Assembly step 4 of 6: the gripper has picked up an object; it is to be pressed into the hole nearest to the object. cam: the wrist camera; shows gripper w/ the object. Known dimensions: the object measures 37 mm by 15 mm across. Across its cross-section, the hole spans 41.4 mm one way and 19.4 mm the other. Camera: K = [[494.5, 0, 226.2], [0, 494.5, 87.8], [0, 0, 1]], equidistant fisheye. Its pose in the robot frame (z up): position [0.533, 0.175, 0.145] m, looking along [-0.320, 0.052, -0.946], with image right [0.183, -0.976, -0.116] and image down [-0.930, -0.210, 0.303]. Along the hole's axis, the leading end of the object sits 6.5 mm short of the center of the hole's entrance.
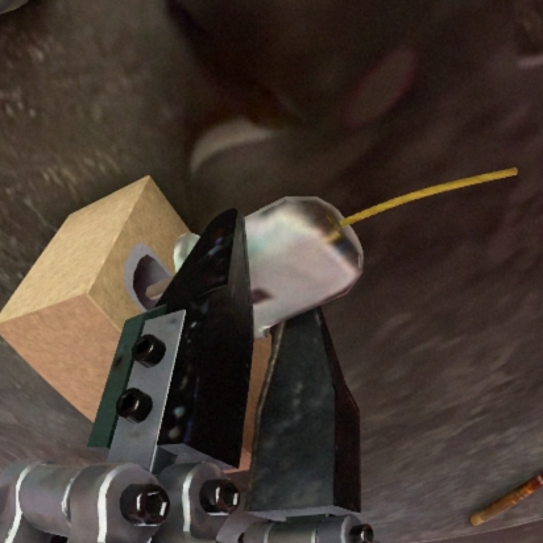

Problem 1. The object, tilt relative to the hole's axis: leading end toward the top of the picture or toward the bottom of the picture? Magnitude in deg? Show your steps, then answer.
Leading end at (169, 312)
50 mm back along its center line: (338, 236)
If it were straight, that would be at (343, 243)
The difference has a component of 7.9 px toward the top of the picture
At about 4.24 px/mm, that's 7.9 / 4.24 = 1.9 mm
Its rear end leans asin(1.9 / 50) = 2° that way, so its leading end points toward the bottom of the picture
Final answer: Down, 2°

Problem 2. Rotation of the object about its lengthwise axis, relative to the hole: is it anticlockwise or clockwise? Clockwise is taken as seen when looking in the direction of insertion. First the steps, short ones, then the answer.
Across its leading end, its midline runs from (143, 291) to (194, 330)
Matched to the hole, that would run from (144, 285) to (193, 336)
So it's rolled about 11° anticlockwise
Final answer: Anticlockwise

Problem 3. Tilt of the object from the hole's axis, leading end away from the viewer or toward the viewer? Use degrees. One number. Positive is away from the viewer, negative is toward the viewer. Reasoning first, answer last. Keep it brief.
If it were straight, the object would be seen about 58° from end-on
It's seen about 56° from end-on
Its rear end leans 58 - 56 = 2° toward the viewer, so its leading end points away from the viewer
Final answer: 2

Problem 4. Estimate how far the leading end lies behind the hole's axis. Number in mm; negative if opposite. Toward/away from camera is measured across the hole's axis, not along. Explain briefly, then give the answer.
Leading end at (169, 312), hole at (177, 314)
Gap along the axis ≈ 6.5 mm
Pushed straight in, it lands at (150, 318)
Its miss has a component of 26.8 px toward the viewer
Scale that way ≈ 1.87 px/mm
Offset = 26.8 / 1.87 = 14.3 mm
Final answer: -14.3

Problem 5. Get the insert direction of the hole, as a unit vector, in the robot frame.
[-0.67, 0.74, 0.00]

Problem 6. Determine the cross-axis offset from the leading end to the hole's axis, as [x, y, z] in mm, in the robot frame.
[-7.0, -6.4, -10.9]

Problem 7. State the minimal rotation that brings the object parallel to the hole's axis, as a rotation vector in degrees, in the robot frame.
[1, 1, -3]
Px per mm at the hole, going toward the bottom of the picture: 3.3
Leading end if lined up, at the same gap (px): (196, 308)
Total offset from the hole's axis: 14.4 mm
